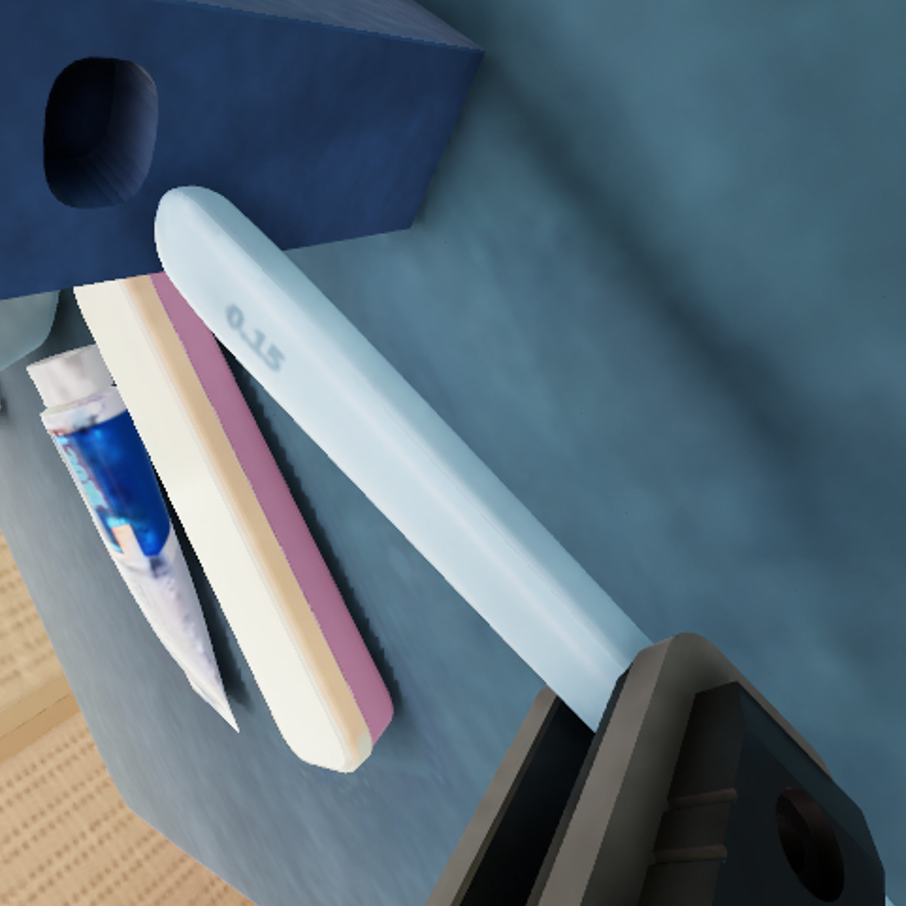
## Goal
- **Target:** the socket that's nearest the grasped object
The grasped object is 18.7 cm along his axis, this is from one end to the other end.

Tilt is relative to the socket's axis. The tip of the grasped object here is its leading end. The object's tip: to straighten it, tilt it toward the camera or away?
Away, by 13°.
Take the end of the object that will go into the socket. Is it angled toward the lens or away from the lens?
Toward the lens
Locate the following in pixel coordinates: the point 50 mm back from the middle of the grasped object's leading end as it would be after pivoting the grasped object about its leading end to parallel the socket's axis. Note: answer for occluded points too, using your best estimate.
[413, 486]
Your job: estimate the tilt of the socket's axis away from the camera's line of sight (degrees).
37°
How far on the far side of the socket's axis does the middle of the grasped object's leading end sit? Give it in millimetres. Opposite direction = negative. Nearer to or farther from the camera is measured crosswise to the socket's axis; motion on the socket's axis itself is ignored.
+9.0
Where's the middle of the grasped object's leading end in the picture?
[164, 202]
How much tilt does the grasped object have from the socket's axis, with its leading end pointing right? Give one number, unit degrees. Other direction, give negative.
-1
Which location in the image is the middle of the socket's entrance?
[103, 138]
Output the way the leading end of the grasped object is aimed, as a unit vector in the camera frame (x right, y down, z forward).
[-0.69, -0.71, 0.14]
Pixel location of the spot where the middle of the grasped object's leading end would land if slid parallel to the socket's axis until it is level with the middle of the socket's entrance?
[148, 183]
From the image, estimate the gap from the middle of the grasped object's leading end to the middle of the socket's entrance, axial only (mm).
4.3 mm
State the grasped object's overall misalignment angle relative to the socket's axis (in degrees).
13°
